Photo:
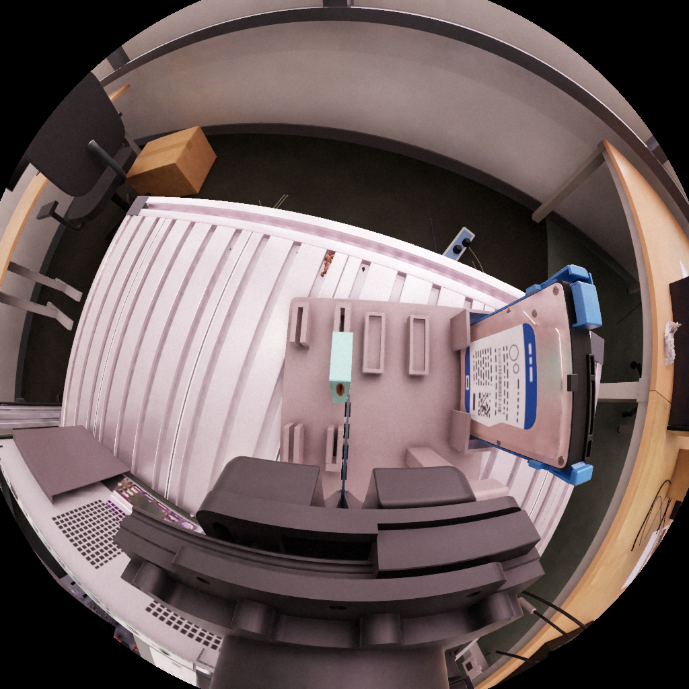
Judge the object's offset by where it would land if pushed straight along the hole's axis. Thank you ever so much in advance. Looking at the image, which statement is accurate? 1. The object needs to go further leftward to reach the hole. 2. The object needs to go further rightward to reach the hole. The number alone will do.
1
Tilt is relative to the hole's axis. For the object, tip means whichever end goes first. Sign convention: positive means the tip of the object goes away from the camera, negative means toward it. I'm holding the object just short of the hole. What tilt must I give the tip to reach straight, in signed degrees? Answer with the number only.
8
